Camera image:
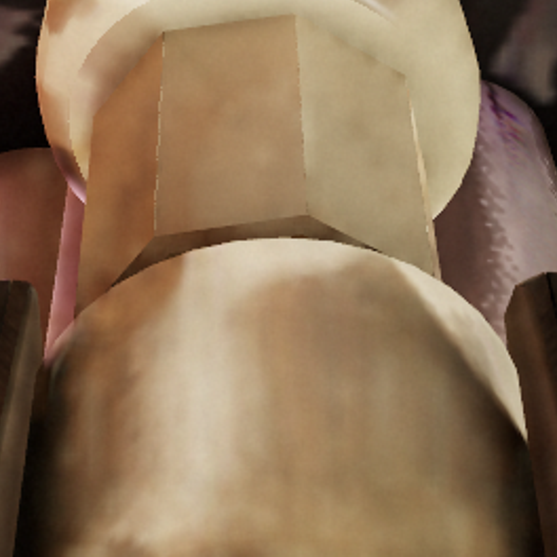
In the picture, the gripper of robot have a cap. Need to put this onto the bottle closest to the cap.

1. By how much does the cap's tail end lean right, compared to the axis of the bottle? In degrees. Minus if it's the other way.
0

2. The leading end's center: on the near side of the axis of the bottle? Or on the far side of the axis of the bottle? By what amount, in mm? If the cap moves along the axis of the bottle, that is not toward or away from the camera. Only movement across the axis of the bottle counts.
far side, 0.1 mm

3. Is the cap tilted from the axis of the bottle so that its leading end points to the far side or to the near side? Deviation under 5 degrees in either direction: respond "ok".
ok

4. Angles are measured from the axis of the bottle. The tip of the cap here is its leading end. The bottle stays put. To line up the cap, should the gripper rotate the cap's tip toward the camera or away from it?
Rotate the tip 4° toward the camera.
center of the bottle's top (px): [266, 359]
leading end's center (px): [273, 419]
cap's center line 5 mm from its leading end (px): [276, 501]
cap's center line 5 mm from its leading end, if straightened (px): [276, 505]
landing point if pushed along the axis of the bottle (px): [271, 360]
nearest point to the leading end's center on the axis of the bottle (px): [268, 418]
